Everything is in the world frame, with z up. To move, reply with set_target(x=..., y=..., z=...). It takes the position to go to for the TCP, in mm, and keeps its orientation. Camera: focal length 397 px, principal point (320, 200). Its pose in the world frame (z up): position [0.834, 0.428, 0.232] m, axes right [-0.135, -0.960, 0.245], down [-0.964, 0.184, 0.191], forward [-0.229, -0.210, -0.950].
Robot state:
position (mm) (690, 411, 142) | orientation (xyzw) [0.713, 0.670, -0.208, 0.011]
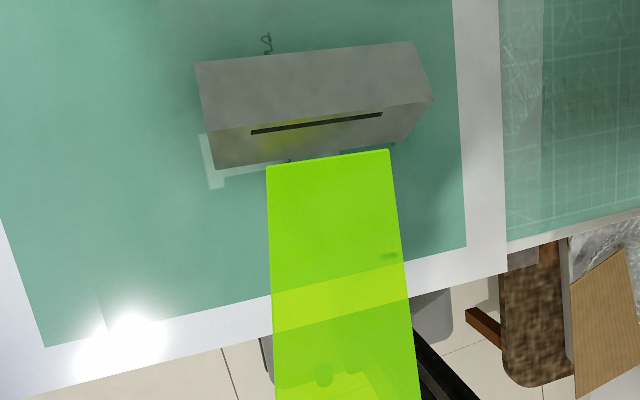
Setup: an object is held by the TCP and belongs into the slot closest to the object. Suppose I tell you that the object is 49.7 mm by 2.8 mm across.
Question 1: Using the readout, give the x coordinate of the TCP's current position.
690
